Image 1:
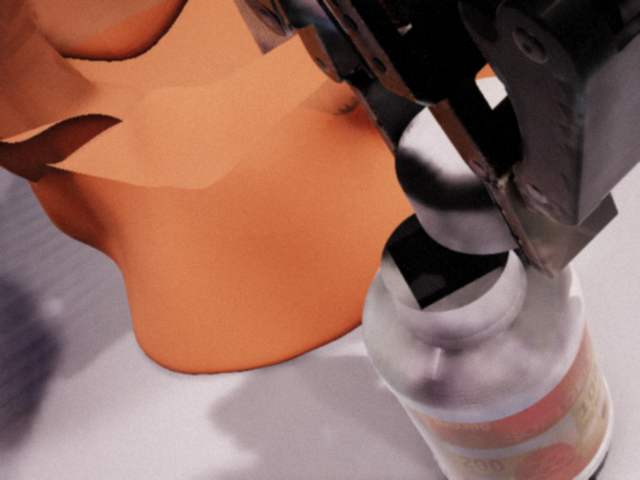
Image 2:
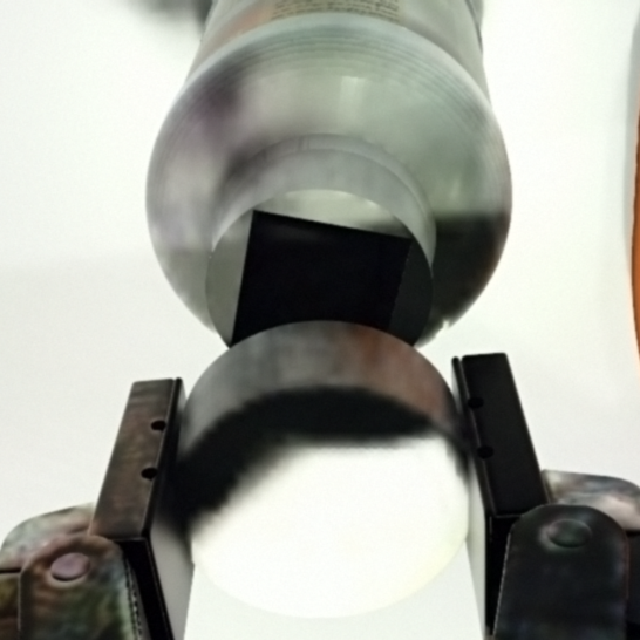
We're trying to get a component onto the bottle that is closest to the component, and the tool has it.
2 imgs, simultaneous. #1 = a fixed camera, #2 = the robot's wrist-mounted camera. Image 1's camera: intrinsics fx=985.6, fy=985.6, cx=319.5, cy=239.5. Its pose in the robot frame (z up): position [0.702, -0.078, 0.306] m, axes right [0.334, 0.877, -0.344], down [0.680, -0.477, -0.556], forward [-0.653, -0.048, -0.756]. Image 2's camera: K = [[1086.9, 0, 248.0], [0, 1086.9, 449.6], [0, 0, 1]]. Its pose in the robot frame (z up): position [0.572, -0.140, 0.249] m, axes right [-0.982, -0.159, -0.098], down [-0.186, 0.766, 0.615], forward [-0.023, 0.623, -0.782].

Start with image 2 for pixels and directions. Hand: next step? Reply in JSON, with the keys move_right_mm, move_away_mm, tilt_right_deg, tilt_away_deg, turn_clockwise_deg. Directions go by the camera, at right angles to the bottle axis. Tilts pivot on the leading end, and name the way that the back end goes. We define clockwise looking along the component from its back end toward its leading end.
{"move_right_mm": -1.9, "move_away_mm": -18.6, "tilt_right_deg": -4, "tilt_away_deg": 1, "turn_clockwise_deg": 0}
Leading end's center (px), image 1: (497, 184)
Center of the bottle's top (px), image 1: (443, 254)
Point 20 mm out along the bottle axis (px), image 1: (420, 204)
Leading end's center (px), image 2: (319, 442)
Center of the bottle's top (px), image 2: (317, 295)
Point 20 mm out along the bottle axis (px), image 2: (309, 379)
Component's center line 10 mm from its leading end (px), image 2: (321, 487)
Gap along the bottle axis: 8.2 mm
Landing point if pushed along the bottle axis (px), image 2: (321, 407)
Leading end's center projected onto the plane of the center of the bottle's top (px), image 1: (504, 205)
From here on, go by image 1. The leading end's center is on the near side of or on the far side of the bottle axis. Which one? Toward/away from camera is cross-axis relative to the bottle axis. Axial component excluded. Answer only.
Far side
